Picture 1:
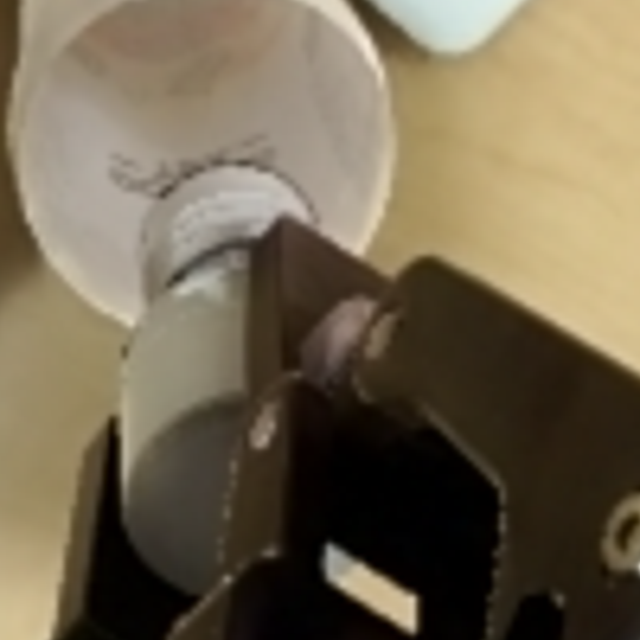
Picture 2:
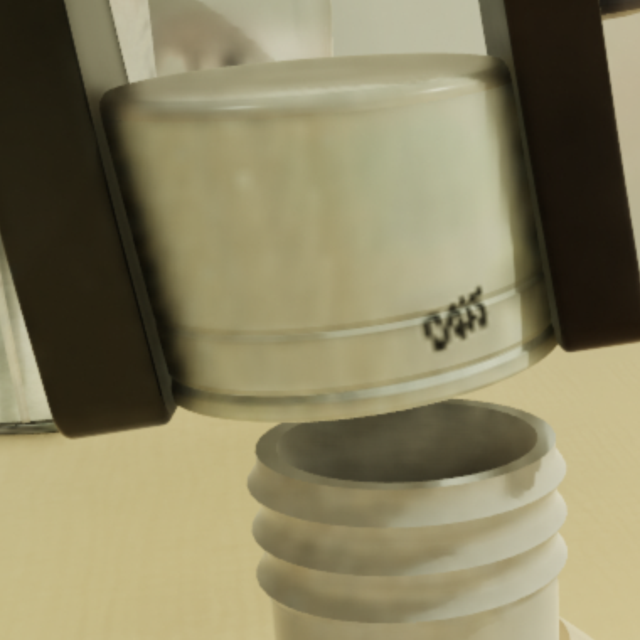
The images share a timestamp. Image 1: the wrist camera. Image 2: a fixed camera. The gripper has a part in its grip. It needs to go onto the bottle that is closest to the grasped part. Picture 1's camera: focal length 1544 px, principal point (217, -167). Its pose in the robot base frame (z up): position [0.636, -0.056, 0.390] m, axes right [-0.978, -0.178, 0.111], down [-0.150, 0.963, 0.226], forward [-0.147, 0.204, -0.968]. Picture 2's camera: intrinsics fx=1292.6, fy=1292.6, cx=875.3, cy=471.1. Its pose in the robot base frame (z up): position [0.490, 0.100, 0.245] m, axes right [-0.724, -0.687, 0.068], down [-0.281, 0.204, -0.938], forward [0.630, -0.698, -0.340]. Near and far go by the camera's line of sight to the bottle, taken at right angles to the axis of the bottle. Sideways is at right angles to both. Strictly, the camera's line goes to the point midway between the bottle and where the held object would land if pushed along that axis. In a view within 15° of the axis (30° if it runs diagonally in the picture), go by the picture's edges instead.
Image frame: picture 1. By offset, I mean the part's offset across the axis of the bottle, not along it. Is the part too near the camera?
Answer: No

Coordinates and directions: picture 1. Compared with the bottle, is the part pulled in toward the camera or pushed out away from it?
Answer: Pushed out

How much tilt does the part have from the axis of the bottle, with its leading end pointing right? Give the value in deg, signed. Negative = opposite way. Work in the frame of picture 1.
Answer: 4

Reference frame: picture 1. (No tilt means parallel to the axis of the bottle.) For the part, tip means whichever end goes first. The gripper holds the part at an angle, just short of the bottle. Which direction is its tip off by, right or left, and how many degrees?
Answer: Right, 4 degrees

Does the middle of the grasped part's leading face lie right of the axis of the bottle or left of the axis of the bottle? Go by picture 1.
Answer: left

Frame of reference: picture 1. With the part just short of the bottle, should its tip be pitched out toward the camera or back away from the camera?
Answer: Back away from the camera

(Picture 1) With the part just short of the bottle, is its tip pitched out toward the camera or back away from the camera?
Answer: Out toward the camera

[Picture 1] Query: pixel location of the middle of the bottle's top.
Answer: (248, 323)

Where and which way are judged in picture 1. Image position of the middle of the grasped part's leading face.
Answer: (242, 370)

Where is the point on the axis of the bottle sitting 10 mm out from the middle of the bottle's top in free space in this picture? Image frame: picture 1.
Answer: (258, 365)

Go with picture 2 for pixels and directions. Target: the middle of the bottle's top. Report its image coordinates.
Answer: (410, 439)

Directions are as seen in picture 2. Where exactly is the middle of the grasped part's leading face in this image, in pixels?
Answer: (372, 355)

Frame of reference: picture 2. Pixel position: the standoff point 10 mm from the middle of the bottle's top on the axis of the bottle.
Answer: (404, 329)

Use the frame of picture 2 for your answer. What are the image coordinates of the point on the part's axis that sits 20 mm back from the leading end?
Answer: (322, 116)

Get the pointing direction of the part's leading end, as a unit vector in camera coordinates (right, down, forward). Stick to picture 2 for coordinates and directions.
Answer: [0.04, 0.91, 0.40]

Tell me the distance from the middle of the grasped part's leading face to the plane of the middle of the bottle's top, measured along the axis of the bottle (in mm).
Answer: 7.7 mm

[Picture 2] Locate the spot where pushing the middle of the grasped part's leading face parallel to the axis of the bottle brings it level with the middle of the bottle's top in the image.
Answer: (378, 440)

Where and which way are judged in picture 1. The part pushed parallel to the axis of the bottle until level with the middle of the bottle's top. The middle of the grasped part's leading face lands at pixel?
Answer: (235, 338)

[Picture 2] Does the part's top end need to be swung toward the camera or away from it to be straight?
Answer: The top end needs to be swung away from the camera.

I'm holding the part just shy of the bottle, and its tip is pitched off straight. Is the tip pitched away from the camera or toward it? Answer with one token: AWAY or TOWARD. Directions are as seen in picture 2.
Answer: AWAY

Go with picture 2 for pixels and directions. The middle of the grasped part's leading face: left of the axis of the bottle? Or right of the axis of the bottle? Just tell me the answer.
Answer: left
